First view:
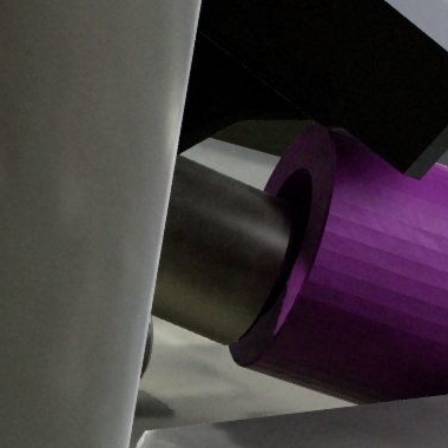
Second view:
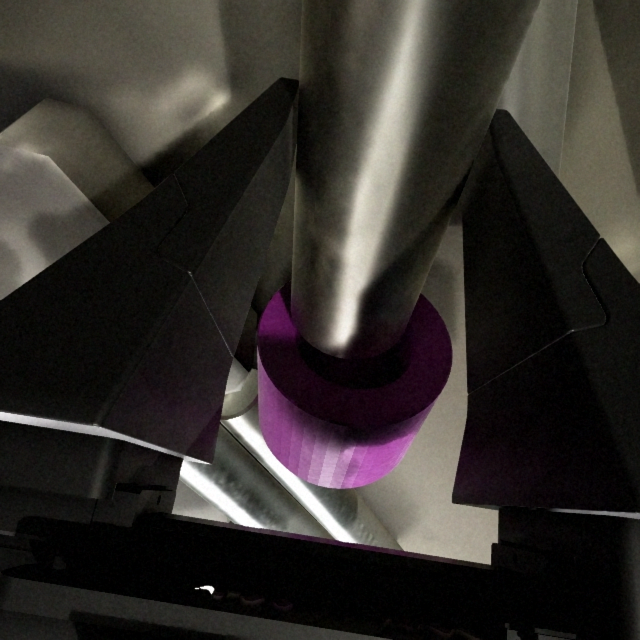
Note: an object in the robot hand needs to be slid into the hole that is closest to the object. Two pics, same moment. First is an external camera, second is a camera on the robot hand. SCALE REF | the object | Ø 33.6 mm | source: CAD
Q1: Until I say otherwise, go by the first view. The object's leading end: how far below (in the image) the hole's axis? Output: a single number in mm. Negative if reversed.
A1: +8
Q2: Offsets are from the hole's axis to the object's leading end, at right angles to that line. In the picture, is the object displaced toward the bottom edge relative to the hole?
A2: Yes
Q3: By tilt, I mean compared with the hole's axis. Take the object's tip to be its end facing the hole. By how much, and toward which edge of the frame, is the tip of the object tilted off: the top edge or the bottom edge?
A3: 4° toward the bottom edge
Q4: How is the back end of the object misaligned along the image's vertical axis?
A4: Tilted up
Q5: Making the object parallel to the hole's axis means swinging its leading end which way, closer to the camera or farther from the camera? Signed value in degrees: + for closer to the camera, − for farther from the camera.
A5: +2
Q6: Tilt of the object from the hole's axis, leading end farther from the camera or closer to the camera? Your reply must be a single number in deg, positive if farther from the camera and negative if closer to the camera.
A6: +2
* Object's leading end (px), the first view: (257, 274)
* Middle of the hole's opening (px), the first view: (278, 243)
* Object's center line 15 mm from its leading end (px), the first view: (195, 248)
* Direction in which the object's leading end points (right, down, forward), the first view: [0.89, 0.38, 0.26]
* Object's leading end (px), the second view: (349, 309)
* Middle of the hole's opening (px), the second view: (355, 335)
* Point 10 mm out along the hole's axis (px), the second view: (361, 313)
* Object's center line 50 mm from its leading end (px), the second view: (379, 171)
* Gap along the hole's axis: 2 mm
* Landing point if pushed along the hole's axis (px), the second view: (348, 314)
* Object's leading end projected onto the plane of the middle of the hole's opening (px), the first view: (267, 277)
